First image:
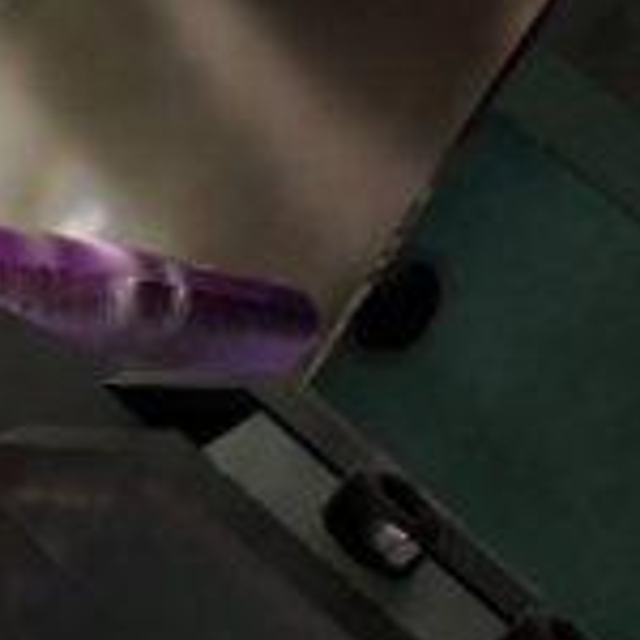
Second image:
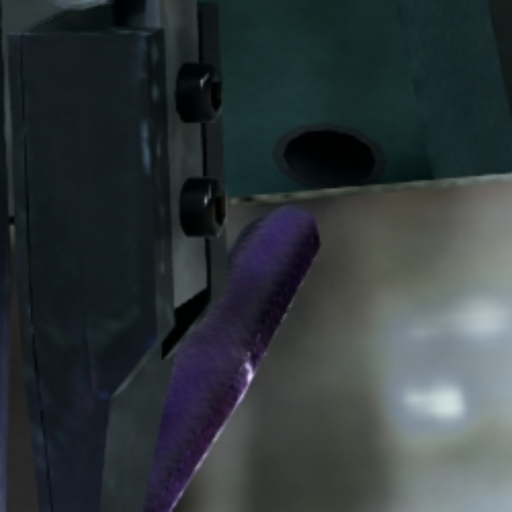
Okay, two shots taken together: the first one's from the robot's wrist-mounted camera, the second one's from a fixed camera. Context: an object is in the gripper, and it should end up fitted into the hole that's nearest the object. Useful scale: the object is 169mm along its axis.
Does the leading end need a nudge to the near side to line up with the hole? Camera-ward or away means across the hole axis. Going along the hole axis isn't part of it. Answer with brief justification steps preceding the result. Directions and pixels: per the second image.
The second image: leading end at [296, 214], hole at [329, 158]
The first image: leading end at [305, 335], hole at [396, 307]
Let g be the gap along the axis, d the offset away from the second image's camera, and s the offset to the right in the second image
s ≈ -1.1 mm
In the second image it looks 6.9 mm out along the axis: 0.51 g + 0.86 d = 6.9
In the first image it looks 2.5 mm across the axis (down is positive): -0.91 d + 0.42 s = 2.5
Solving: g = 19.0 mm, d = -3.3 mm
So: no

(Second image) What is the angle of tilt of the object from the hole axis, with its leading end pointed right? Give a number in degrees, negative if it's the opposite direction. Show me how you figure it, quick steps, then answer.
Leading end at [296, 214]
30 mm back along its center line: [212, 353]
If it were straight, that would be at [238, 362]
The difference has a component of 27.5 px left
At about 10.03 px/mm, that's 27.5 / 10.03 = 2.7 mm
Its rear end leans asin(2.7 / 30) = 5° that way, so its leading end points right
So: 5

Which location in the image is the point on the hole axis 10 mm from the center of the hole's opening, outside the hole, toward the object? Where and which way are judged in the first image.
[338, 305]

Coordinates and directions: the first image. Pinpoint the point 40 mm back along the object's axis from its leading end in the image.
[29, 304]

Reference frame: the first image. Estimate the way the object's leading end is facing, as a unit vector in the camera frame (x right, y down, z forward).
[0.46, 0.05, 0.89]

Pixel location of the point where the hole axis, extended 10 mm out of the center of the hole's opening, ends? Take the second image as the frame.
[312, 202]

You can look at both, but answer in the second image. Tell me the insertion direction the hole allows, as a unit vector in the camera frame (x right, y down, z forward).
[0.18, -0.43, 0.88]

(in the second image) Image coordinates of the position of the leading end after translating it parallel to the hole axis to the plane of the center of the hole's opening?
[329, 130]

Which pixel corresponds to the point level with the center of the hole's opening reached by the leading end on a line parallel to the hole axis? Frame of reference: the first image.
[418, 337]

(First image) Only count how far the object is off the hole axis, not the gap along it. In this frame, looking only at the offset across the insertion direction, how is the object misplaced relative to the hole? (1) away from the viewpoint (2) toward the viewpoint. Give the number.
2
